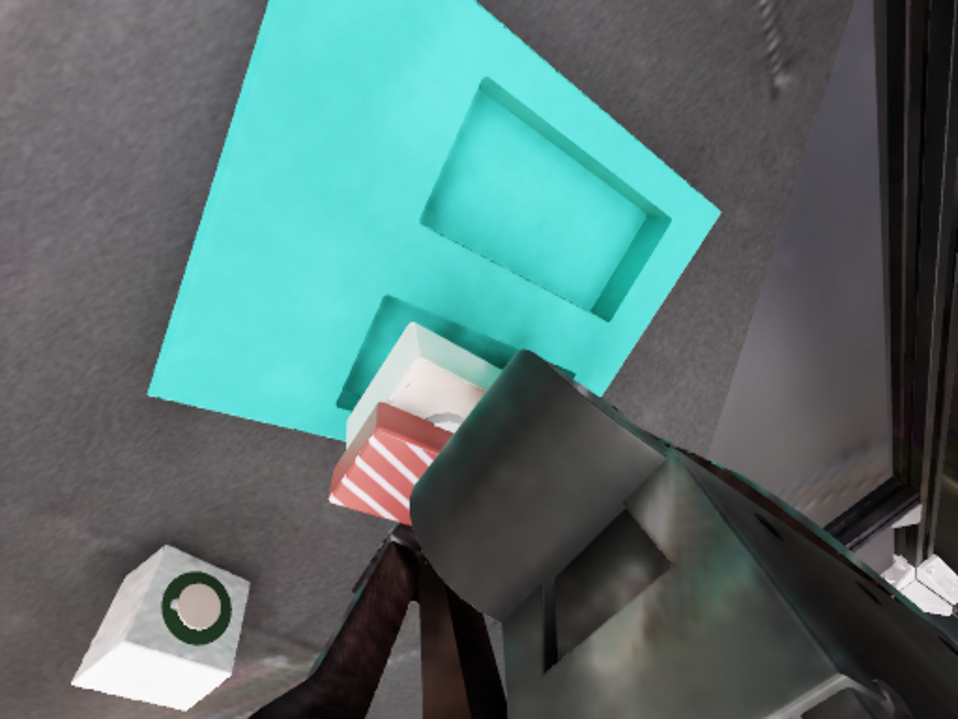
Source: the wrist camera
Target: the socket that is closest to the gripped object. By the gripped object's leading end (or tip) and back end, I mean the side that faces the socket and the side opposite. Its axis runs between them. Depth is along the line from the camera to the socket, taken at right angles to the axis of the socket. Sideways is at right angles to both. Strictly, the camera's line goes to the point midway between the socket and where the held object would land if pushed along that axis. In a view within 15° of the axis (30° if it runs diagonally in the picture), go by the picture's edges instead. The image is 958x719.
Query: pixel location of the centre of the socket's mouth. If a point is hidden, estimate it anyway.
(466, 388)

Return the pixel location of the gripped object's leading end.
(481, 418)

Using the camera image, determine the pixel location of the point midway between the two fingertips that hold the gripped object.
(479, 432)

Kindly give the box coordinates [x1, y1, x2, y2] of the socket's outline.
[333, 293, 577, 458]

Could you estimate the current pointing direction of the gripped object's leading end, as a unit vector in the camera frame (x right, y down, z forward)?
[-0.19, -0.48, 0.86]

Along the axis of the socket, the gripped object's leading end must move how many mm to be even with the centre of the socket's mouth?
12 mm

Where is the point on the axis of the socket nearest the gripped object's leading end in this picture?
(477, 407)

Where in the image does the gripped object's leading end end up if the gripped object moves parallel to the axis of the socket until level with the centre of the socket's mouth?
(470, 399)

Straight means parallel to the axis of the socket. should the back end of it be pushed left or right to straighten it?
right

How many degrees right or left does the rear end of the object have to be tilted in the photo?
7° right.

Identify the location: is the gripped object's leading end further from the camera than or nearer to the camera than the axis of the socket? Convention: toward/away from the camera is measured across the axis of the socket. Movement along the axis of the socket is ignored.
further

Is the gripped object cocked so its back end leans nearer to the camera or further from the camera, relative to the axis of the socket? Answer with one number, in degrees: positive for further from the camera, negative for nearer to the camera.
0

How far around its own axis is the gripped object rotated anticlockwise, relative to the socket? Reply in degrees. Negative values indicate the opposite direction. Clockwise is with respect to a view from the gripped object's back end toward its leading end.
-6

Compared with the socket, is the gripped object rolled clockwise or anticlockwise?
clockwise
